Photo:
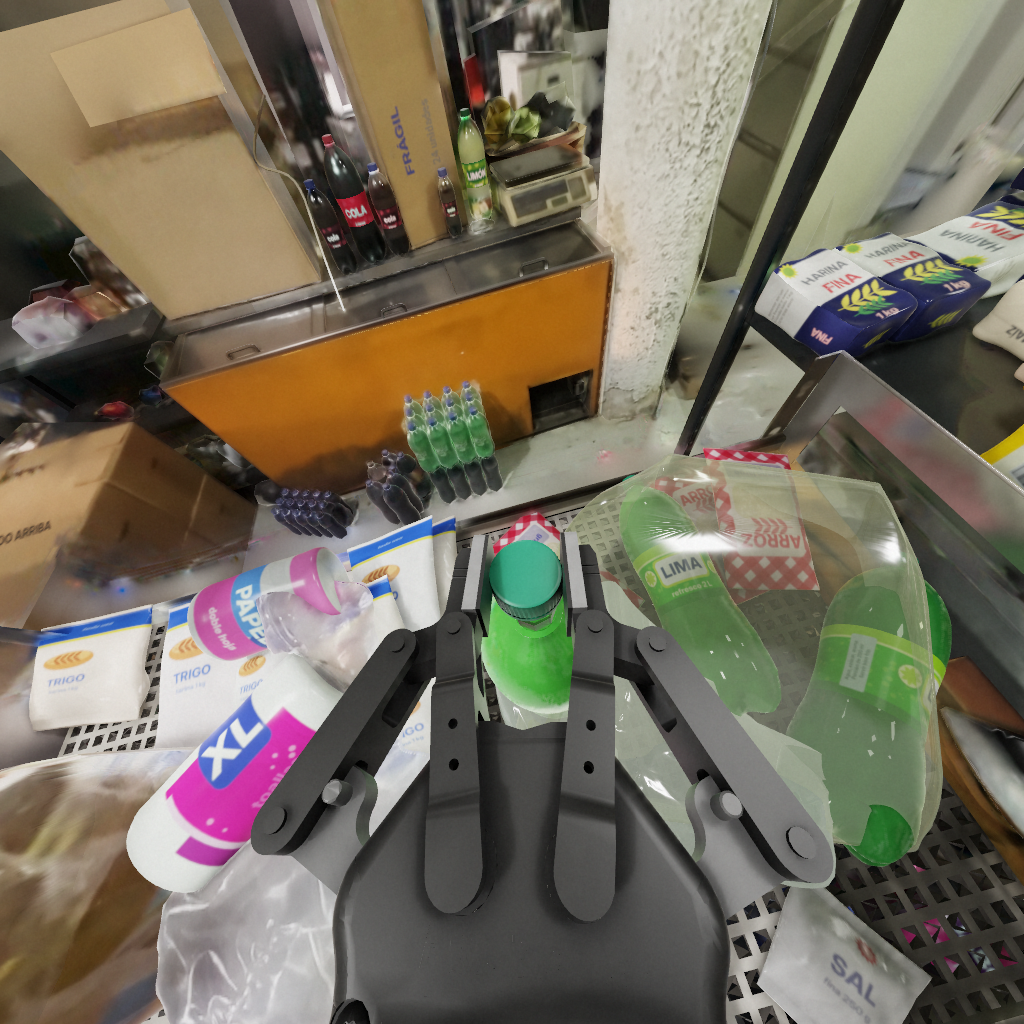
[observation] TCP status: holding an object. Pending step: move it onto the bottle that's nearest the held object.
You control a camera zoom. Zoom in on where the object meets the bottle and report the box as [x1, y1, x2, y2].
[440, 530, 600, 690]
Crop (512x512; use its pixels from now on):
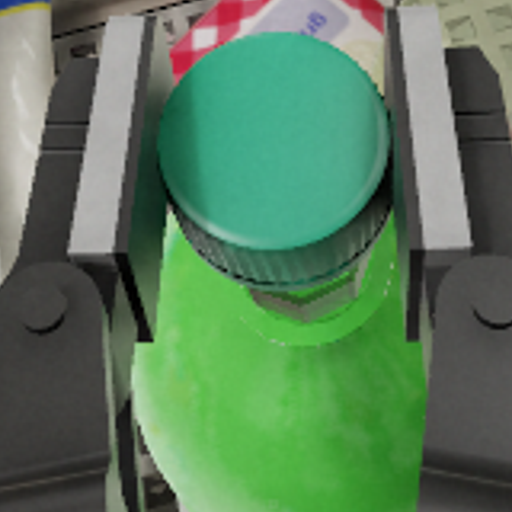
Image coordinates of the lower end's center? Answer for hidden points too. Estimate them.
(282, 178)
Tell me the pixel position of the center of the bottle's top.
(297, 230)
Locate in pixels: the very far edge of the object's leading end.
(255, 80)
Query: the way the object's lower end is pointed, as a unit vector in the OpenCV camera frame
[0.12, 0.53, 0.84]
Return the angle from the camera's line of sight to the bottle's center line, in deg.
17.8
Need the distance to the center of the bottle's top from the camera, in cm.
20.4 cm
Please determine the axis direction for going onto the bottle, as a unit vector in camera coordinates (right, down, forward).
[0.14, 0.52, 0.84]
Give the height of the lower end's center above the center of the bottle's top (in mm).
46
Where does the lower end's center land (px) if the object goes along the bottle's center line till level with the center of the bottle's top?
(308, 268)
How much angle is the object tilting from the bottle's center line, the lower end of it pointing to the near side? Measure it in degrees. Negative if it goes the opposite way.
0.5
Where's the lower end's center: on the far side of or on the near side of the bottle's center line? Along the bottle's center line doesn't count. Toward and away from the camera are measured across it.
near side
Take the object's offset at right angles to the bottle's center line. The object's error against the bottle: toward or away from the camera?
Toward
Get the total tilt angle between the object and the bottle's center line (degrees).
1.0
